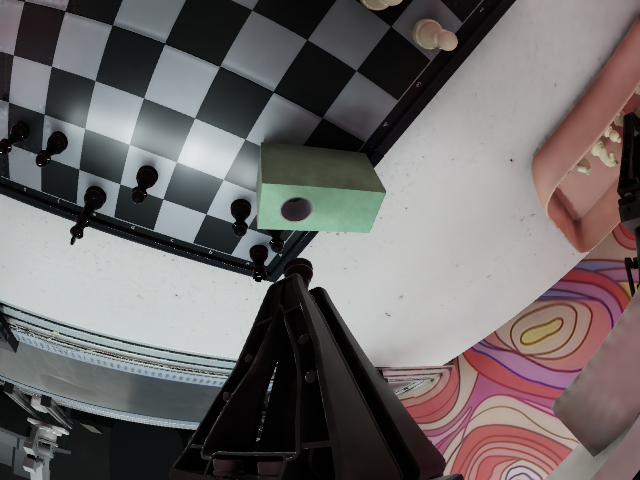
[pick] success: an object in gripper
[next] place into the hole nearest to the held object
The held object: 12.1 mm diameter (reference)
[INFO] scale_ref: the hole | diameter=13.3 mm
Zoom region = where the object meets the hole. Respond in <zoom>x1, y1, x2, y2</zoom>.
<zoom>230, 180, 370, 320</zoom>
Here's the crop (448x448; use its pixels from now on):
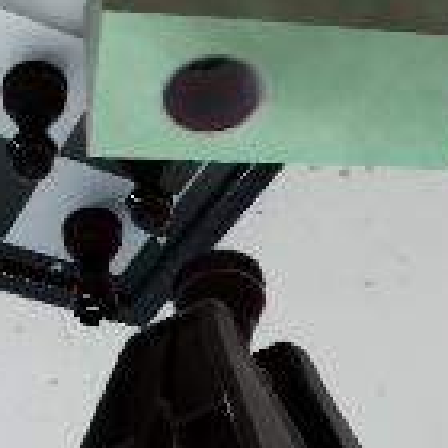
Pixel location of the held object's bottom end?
(215, 279)
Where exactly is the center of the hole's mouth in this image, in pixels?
(212, 96)
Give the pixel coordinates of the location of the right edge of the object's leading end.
(262, 271)
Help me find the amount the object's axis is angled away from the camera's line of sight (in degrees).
50
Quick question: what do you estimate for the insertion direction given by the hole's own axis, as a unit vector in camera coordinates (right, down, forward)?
[-0.16, -0.71, 0.68]
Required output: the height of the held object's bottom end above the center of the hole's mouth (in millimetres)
24.0
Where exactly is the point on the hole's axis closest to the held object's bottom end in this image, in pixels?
(234, 225)
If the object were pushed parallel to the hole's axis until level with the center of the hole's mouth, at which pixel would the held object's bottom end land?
(196, 150)
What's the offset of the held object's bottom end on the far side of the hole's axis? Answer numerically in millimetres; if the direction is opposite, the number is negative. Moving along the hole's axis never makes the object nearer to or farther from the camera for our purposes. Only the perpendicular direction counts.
+9.6
